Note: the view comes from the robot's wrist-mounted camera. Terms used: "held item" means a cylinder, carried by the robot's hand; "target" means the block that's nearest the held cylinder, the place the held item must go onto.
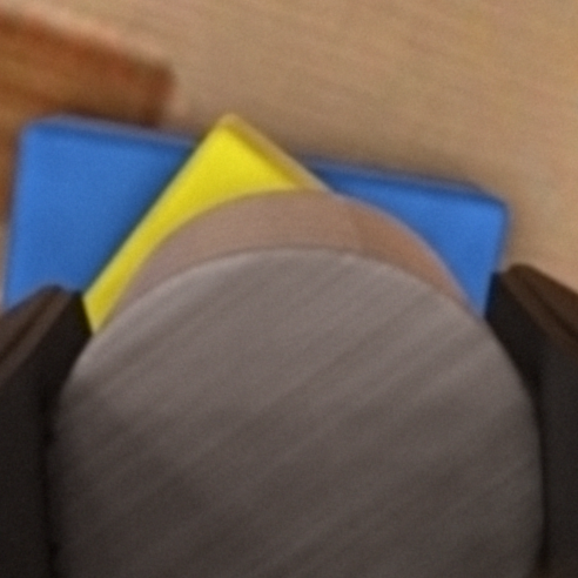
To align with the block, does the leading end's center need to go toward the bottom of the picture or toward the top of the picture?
down
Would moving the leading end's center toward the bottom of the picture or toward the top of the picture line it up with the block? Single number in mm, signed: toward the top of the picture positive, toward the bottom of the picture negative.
-3.5
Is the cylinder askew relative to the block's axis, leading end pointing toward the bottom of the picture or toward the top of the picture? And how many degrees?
1° up
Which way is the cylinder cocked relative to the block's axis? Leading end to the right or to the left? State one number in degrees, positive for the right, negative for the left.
0
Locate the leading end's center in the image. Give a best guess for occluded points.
(291, 373)
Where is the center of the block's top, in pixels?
(252, 332)
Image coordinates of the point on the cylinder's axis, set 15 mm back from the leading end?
(293, 428)
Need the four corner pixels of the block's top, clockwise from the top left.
(218, 120), (463, 313), (284, 529), (42, 350)
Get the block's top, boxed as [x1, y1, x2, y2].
[42, 120, 463, 529]
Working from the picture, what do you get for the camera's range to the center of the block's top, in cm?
13.5 cm
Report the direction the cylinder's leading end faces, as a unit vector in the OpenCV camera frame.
[-0.01, -0.22, 0.97]
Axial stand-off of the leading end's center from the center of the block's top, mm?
Hard to tell from nearly end-on: about 26 to 41 mm. A look from the side would settle it.
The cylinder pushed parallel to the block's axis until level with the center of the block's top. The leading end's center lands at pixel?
(287, 300)
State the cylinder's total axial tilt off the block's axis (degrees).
1
